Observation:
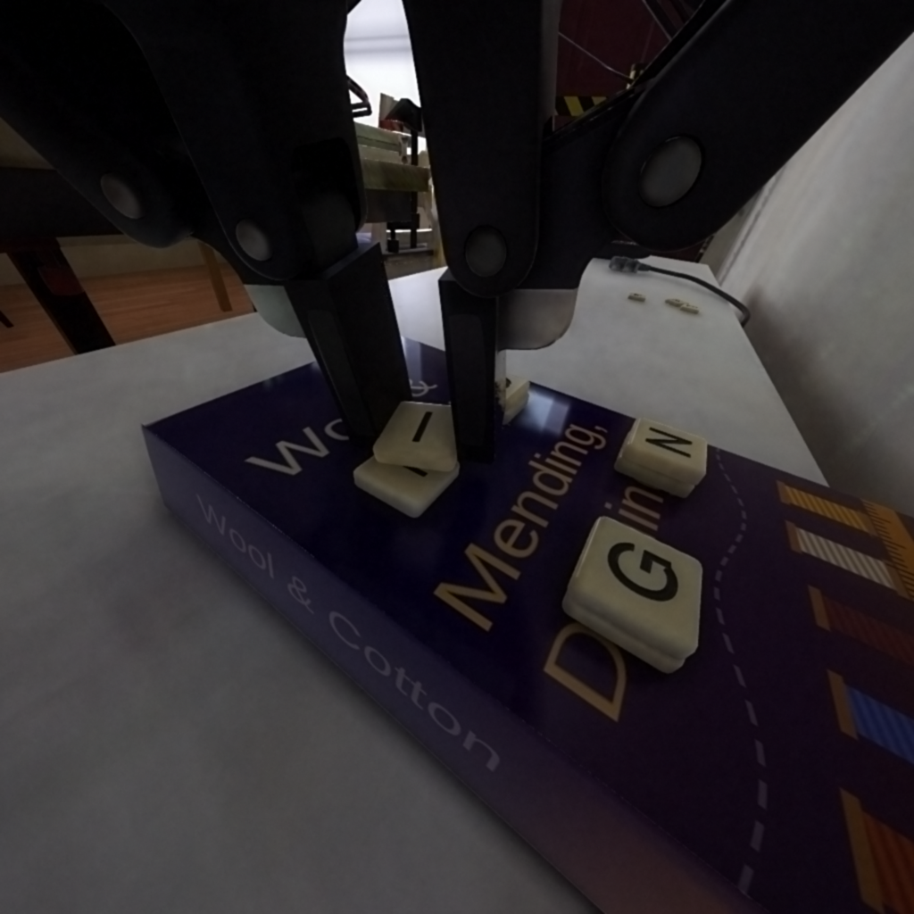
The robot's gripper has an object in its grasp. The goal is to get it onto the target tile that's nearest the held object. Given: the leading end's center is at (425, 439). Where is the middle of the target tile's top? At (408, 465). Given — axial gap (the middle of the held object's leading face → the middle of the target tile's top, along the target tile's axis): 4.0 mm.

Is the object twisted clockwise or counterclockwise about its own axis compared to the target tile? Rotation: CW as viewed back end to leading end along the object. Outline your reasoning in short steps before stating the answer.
Across its leading end, its midline runs from (389, 435) to (462, 444)
Matched to the target tile, that would run from (395, 428) to (458, 452)
So it's rolled about 18° counterclockwise
=> Counterclockwise
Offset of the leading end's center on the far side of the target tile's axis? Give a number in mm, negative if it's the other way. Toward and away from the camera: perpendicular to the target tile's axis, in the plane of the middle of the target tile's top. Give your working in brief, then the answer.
Leading end at (425, 439), target tile at (408, 465)
Gap along the axis ≈ 4.0 mm
Pushed straight on, it lands at (424, 452)
Its miss has a component of 13.8 px farther from the camera
Scale that way ≈ 2.59 px/mm
Offset = 13.8 / 2.59 = 5.3 mm
=> 5.3
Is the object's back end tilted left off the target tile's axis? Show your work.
Leading end at (425, 439)
10 mm back along its center line: (419, 407)
If it were straight, that would be at (426, 404)
The difference has a component of 7.3 px left
At about 4.41 px/mm, that's 7.3 / 4.41 = 1.7 mm
Its back end leans asin(1.7 / 10) = 10° that way, so its leading end points right
=> Yes
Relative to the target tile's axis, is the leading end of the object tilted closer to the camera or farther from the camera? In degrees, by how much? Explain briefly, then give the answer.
Leading end at (425, 439)
10 mm back along its center line: (419, 407)
If it were straight, that would be at (426, 404)
The difference has a component of 2.1 px closer to the camera
At about 2.29 px/mm, that's 2.1 / 2.29 = 0.9 mm
Its back end leans asin(0.9 / 10) = 5° that way, so its leading end points farther from the camera
=> Farther, 5 deg
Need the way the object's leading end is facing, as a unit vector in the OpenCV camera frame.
[0.06, 0.70, 0.71]
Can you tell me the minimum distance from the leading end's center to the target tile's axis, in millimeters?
6.6 mm
